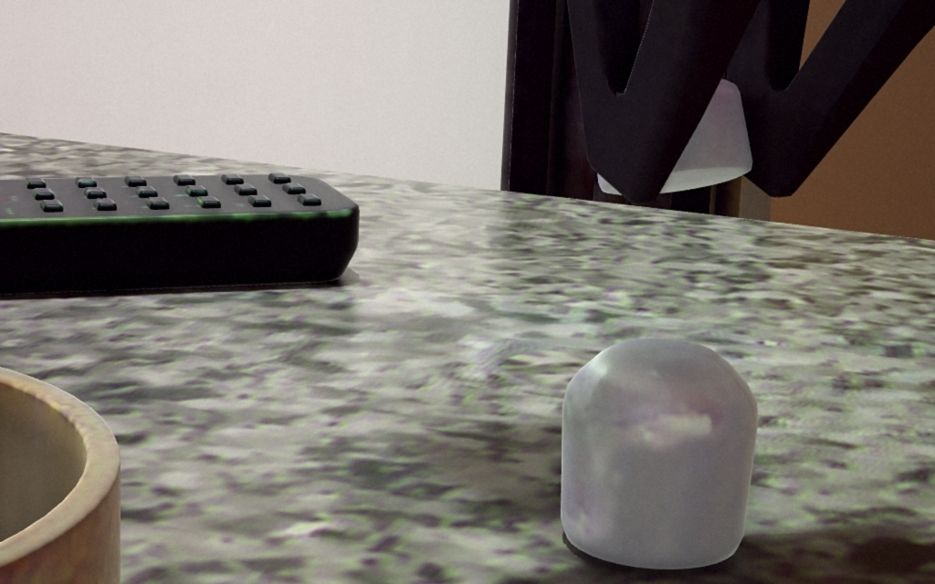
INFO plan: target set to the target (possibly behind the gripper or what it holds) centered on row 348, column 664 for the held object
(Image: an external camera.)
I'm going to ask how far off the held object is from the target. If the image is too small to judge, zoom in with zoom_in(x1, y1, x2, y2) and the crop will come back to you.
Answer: zoom_in(490, 80, 840, 430)
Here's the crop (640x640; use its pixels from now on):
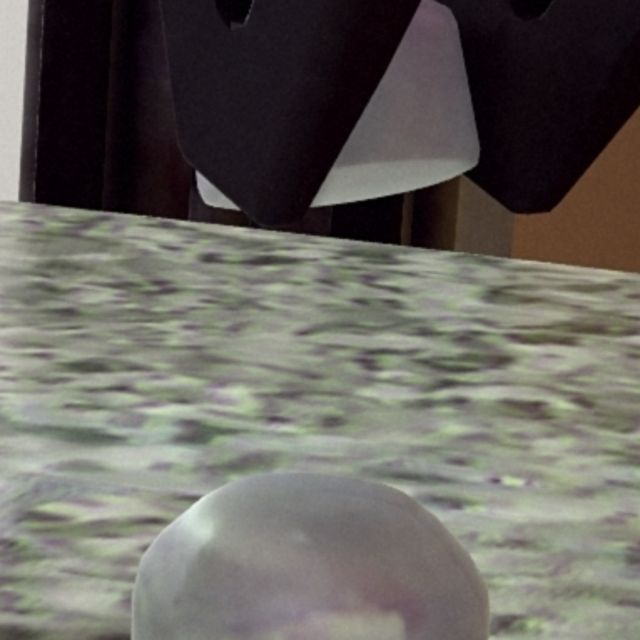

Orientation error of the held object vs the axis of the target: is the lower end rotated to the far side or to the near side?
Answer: Near side

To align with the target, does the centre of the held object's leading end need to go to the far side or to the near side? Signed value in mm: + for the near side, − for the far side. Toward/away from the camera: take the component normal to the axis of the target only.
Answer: -0.2

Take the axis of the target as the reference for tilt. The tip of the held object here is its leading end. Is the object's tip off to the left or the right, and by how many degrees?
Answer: The right, 12°

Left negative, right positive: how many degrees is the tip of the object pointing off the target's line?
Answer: 12°
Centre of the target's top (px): [319, 490]
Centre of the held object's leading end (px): [340, 186]
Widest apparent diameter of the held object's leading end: 284 px
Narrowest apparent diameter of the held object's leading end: 40 px
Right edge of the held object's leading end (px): [482, 166]
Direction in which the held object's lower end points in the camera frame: [0.13, 0.99, -0.10]
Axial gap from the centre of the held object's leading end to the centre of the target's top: 25.5 mm
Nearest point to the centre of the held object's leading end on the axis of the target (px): [340, 185]
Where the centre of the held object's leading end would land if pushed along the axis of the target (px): [319, 491]
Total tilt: 22 deg
